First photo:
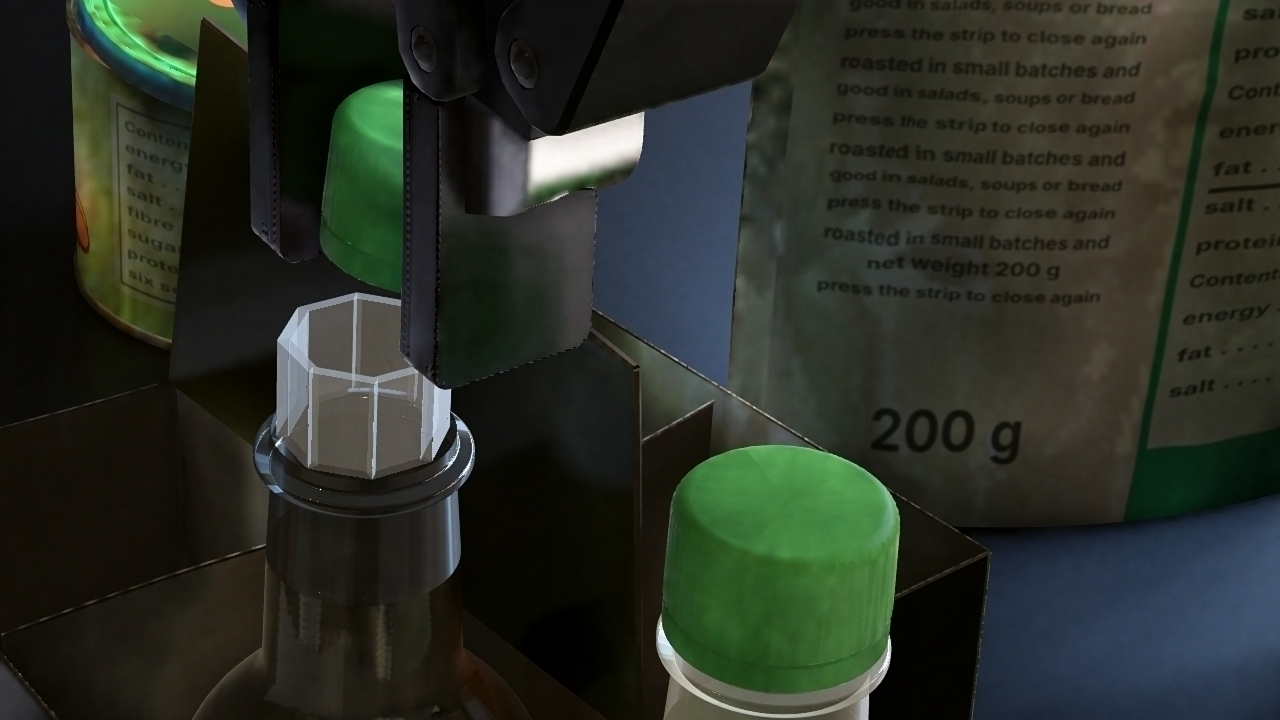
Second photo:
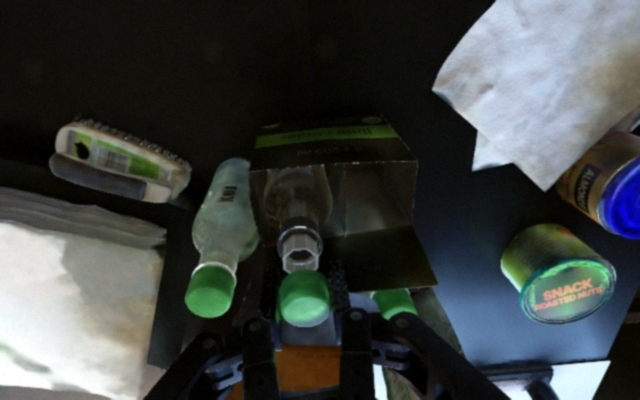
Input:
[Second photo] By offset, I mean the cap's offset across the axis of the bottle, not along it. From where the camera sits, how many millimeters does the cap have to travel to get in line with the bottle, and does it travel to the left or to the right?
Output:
1.6 mm, to the left
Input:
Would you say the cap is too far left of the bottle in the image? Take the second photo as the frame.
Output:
No
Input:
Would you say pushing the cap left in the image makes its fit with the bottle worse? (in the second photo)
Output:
No
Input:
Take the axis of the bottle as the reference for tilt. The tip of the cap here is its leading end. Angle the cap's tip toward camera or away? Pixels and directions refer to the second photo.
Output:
away
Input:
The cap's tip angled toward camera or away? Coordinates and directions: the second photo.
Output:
toward
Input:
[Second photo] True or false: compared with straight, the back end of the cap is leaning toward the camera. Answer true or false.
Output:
false
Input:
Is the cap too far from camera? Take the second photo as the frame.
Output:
Yes
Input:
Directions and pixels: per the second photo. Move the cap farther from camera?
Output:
No
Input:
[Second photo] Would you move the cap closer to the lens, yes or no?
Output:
Yes
